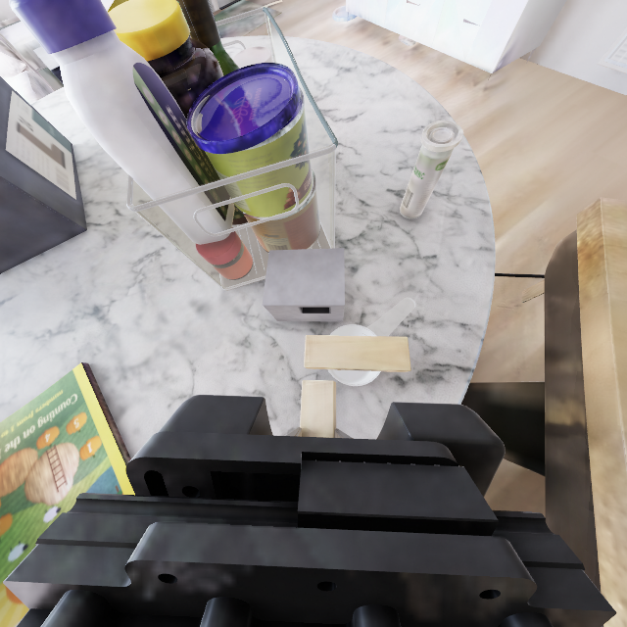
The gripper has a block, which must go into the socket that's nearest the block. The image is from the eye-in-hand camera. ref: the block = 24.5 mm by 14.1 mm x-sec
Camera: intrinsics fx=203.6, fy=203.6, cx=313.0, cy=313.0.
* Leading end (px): [319, 380]
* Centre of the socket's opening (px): [315, 310]
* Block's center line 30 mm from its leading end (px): [318, 424]
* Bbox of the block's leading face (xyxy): [301, 379, 336, 381]
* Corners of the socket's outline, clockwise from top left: [299, 307], [329, 307], [329, 313], [302, 313]
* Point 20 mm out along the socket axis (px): [314, 330]
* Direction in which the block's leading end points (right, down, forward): [0.03, -0.93, 0.35]
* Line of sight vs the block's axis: 87°
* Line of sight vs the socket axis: 70°
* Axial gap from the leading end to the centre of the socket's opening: 63 mm
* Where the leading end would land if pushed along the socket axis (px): [321, 305]
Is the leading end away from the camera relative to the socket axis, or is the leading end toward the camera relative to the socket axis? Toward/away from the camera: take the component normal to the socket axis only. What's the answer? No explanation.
Toward
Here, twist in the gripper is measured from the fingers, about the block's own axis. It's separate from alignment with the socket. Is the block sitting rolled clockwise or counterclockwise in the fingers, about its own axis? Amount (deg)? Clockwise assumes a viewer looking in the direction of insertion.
Counterclockwise, 12°
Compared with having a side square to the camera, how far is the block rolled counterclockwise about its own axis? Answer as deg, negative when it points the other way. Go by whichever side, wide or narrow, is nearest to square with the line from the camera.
11
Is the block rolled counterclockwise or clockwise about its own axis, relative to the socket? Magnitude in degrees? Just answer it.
Counterclockwise, 6°
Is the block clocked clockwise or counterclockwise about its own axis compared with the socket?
Counterclockwise
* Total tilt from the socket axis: 1°
